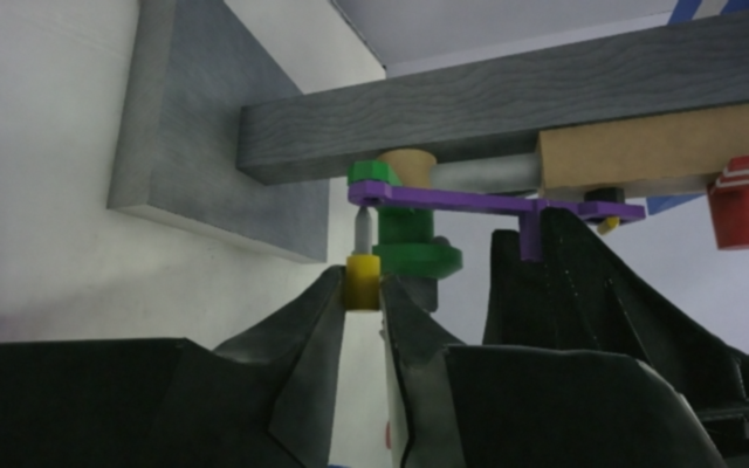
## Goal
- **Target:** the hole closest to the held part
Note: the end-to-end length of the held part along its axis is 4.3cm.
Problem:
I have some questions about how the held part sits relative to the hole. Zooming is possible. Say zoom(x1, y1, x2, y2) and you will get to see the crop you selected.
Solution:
zoom(310, 180, 430, 300)
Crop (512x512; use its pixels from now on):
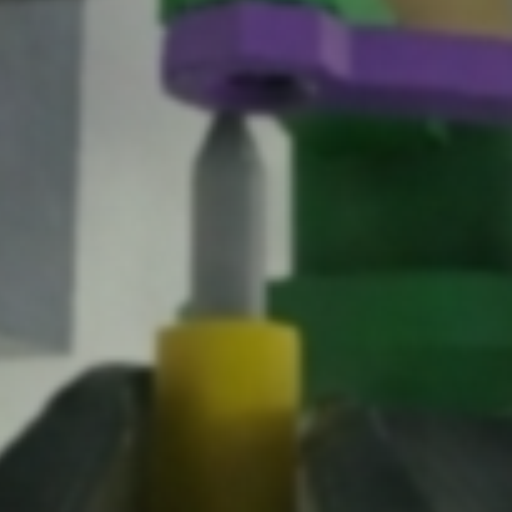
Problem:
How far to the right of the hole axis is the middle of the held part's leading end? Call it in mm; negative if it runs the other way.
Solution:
-2.8
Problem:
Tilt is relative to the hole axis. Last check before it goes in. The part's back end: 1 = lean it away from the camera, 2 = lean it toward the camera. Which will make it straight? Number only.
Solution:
1
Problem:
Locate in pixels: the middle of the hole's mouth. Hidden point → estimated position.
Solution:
(258, 89)
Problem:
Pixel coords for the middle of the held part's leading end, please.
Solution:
(229, 112)
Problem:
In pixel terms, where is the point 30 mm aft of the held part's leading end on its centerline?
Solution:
(227, 419)
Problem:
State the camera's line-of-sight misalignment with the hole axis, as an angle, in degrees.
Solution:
73.2 degrees
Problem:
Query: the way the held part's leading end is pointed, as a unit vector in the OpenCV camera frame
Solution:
[0.00, -0.96, 0.29]
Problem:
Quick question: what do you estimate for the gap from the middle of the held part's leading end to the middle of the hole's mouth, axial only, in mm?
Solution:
2.2 mm
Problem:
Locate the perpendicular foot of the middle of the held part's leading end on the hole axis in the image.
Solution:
(258, 111)
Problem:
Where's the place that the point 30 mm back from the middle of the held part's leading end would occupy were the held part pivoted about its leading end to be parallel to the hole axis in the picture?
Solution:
(224, 423)
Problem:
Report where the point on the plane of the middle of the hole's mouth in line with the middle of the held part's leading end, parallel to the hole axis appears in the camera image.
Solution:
(229, 90)
